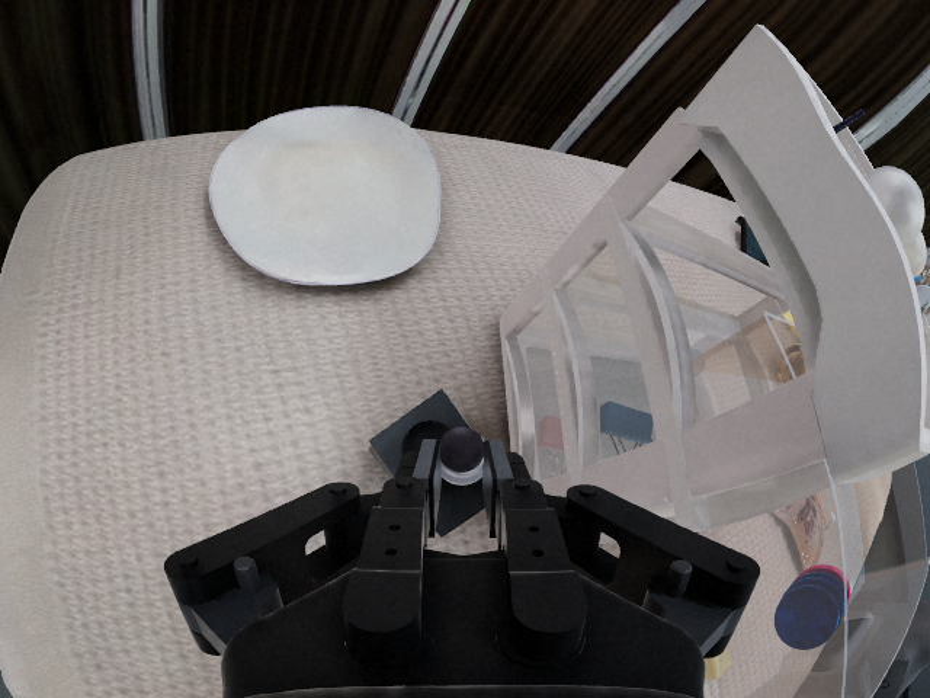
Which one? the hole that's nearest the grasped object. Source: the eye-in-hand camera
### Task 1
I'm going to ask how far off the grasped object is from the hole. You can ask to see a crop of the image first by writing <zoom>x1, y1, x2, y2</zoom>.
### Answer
<zoom>380, 350, 590, 560</zoom>
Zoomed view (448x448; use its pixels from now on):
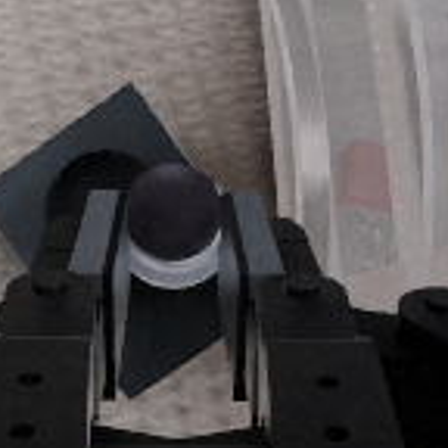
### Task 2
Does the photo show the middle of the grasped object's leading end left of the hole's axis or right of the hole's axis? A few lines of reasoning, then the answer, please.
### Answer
Leading end at (174, 230), hole at (106, 212)
Gap along the axis ≈ 10.0 mm
Pushed straight in, it lands at (173, 222)
Its miss has a component of 67.0 px right
Scale that way ≈ 4.9 px/mm
Offset = 67.0 / 4.9 = 13.7 mm
So: right
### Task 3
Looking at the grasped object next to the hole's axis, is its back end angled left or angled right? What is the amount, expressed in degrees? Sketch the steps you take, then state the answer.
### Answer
Leading end at (174, 230)
10 mm back along its center line: (174, 219)
If it were straight, that would be at (174, 238)
The difference has a component of 0.2 px right
At about 5.52 px/mm, that's 0.2 / 5.52 = 0.0 mm
Its back end leans asin(0.0 / 10) = 0° that way
So: 0°
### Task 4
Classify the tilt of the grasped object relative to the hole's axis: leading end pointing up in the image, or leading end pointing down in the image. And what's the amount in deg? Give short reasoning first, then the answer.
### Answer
Leading end at (174, 230)
10 mm back along its center line: (174, 219)
If it were straight, that would be at (174, 238)
The difference has a component of 18.5 px up in the image
At about 5.39 px/mm, that's 18.5 / 5.39 = 3.4 mm
Its back end leans asin(3.4 / 10) = 20° that way, so its leading end points down in the image
So: down, 20°
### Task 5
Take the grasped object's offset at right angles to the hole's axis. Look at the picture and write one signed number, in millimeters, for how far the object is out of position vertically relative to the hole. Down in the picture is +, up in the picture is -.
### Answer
+2.0 mm
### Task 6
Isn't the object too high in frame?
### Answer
No
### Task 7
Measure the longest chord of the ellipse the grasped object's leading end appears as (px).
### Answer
119 px
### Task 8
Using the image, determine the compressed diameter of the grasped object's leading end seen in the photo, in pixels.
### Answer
115 px
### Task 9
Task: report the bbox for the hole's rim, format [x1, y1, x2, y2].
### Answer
[44, 150, 169, 273]
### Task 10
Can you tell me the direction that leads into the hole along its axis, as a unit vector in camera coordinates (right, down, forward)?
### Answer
[-0.02, 0.11, 0.99]
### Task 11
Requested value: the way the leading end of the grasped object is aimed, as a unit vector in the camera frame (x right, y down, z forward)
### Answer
[-0.02, 0.45, 0.89]
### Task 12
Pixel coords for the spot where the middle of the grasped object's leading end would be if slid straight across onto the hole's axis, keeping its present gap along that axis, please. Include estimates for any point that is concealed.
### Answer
(103, 219)
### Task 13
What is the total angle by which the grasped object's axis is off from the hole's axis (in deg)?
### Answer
20°
